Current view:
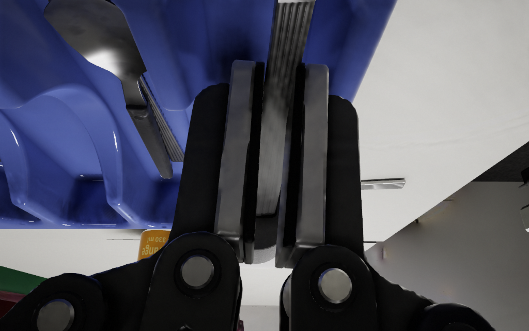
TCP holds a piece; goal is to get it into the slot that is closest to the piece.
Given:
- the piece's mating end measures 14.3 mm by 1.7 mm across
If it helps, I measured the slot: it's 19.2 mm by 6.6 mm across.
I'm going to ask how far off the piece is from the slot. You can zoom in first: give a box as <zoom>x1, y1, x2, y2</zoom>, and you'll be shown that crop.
<zoom>200, 150, 300, 250</zoom>
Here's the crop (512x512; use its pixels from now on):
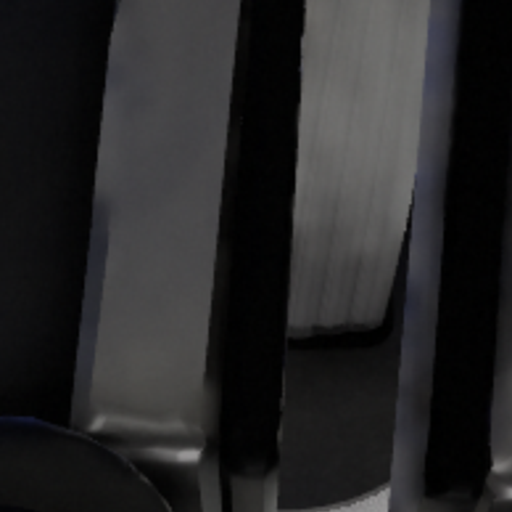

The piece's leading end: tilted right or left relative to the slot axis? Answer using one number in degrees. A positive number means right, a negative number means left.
-1.2

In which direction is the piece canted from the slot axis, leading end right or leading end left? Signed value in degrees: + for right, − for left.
-1.2

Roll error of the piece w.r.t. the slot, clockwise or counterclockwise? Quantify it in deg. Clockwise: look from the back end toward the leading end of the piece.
counterclockwise, 7.2°

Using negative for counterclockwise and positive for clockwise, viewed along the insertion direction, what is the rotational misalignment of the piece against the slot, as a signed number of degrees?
-7.2°

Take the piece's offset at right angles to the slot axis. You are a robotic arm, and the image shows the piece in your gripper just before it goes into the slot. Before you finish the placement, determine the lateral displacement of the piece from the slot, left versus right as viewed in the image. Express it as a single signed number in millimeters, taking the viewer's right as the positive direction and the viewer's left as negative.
+1.4 mm

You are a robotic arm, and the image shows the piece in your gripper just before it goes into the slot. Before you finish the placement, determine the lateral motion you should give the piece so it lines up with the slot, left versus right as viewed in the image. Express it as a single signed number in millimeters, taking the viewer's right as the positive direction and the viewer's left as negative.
-1.4 mm

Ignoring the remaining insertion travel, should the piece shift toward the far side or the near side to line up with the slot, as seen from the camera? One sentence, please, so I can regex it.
It should shift toward the far side.

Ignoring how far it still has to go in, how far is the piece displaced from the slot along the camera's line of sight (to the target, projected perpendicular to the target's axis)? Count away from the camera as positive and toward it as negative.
-2.0 mm

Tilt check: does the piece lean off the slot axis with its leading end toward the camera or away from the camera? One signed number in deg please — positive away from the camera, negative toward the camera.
-1.1

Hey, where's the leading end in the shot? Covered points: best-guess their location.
(301, 332)

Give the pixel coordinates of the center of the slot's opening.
(286, 313)

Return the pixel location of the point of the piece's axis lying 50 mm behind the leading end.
(338, 82)

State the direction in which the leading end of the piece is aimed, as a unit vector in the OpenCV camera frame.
[-0.06, 0.44, 0.90]

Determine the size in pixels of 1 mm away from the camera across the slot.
10.8

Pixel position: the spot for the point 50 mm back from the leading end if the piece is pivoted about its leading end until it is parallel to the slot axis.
(320, 95)

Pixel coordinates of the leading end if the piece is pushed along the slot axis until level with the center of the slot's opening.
(301, 336)
